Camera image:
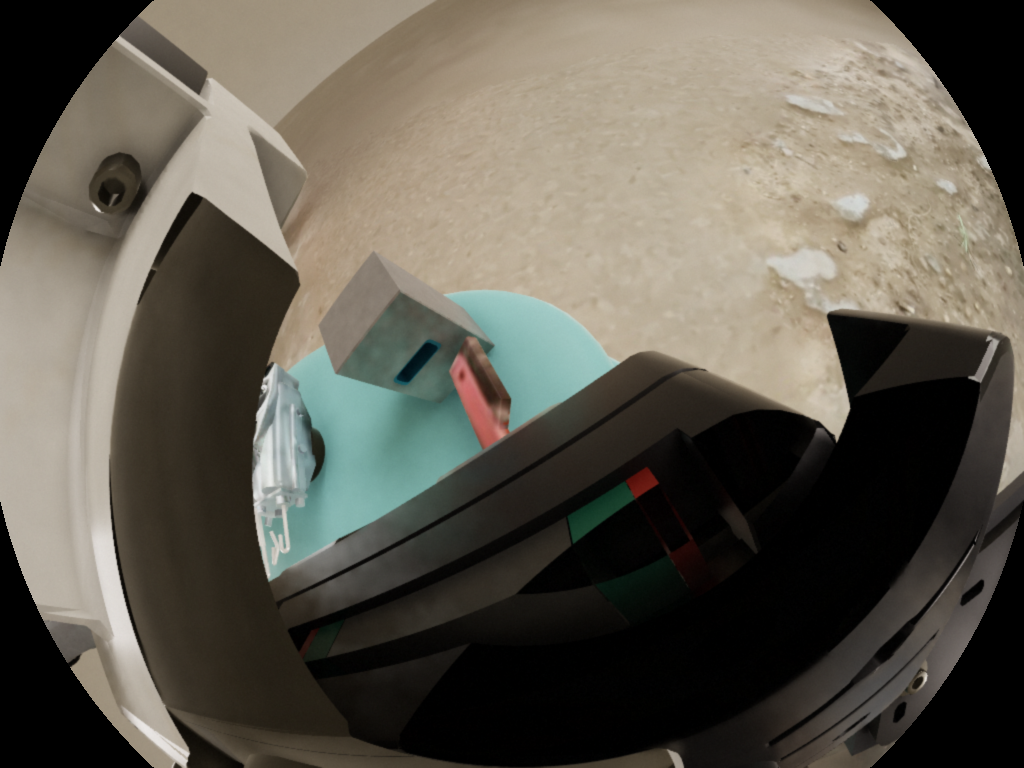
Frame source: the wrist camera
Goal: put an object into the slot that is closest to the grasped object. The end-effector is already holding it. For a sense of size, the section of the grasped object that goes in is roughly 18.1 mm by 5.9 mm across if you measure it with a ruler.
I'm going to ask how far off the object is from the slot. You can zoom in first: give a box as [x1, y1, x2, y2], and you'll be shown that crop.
[370, 260, 570, 460]
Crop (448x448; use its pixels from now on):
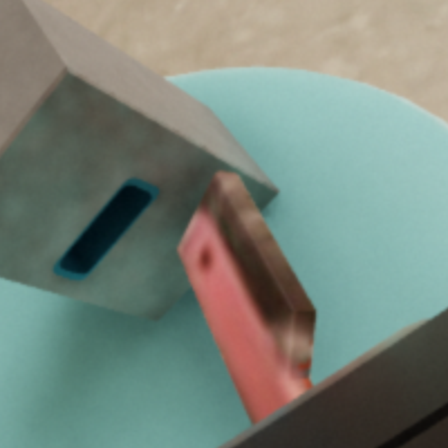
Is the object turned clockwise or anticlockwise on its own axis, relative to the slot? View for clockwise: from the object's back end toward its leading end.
anticlockwise
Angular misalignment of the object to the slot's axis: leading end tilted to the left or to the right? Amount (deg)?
right, 8°
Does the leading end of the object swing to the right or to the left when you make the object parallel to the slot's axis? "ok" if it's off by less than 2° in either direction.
left
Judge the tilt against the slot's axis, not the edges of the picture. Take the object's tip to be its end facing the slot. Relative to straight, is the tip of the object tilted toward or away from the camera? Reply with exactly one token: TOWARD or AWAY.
AWAY
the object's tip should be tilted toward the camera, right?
yes
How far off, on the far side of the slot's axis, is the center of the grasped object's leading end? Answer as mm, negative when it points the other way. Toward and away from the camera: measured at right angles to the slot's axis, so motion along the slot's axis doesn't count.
5.7
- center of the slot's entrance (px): [105, 231]
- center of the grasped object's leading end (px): [205, 209]
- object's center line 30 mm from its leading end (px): [275, 346]
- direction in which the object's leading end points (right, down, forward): [-0.43, -0.74, 0.52]
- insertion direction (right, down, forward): [-0.55, -0.69, 0.47]
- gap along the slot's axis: 4.0 mm
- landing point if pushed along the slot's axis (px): [194, 195]
